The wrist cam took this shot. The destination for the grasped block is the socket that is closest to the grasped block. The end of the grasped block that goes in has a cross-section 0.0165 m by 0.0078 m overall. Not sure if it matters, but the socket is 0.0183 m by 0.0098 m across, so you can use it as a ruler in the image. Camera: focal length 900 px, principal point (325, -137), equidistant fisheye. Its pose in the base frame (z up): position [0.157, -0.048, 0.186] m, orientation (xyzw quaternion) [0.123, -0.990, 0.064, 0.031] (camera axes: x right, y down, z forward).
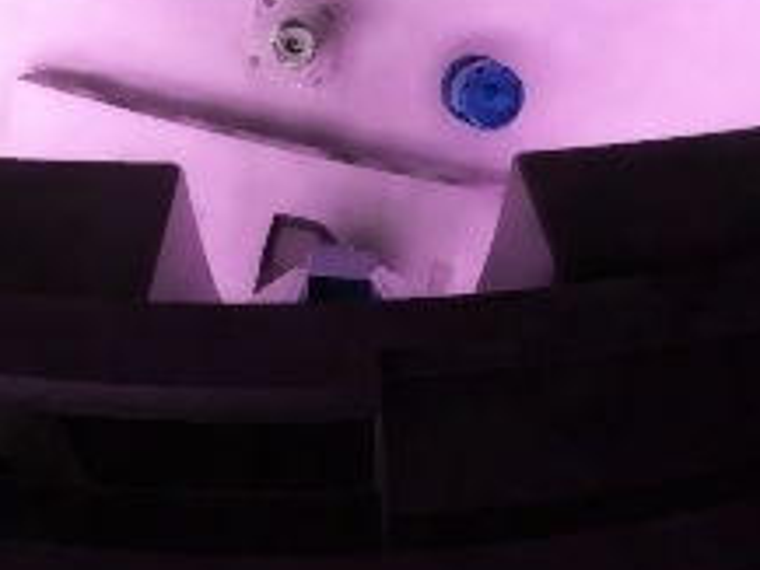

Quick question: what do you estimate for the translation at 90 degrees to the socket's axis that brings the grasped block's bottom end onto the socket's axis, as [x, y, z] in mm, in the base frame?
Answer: [7.9, 0.1, 0.0]

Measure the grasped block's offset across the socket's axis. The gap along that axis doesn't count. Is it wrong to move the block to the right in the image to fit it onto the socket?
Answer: Yes

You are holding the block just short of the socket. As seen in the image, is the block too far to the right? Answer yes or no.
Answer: Yes

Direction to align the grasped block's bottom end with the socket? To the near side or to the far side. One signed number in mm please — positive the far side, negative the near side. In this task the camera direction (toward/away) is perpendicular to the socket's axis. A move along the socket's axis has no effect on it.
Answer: -3.2

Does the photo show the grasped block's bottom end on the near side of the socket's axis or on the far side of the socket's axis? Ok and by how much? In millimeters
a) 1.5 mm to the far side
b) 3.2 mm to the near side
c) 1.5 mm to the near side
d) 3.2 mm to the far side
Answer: d

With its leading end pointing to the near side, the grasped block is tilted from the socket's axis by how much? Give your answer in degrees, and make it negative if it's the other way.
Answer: -1

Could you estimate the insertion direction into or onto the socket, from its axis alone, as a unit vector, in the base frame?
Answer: [0.00, 0.00, -1.00]

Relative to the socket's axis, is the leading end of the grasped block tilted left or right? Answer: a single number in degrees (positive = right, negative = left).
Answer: 4

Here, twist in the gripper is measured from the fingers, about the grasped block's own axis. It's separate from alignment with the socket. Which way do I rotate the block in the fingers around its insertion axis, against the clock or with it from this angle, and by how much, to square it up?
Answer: Against the clock, 6°

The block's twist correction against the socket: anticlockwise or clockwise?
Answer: The twist correction is clockwise.

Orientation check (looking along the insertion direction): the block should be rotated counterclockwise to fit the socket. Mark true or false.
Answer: False

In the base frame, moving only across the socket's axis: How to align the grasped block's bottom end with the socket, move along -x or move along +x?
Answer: +x

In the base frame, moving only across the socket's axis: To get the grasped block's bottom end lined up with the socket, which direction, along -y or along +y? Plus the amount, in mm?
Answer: +y, 0.1 mm
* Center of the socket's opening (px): (296, 273)
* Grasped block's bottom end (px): (336, 283)
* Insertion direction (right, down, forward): [-0.08, 0.12, 0.99]
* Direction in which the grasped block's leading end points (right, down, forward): [-0.01, 0.12, 0.99]
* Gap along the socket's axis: 1.5 mm
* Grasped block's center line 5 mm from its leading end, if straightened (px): (338, 292)
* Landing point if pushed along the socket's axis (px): (335, 280)
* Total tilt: 4°
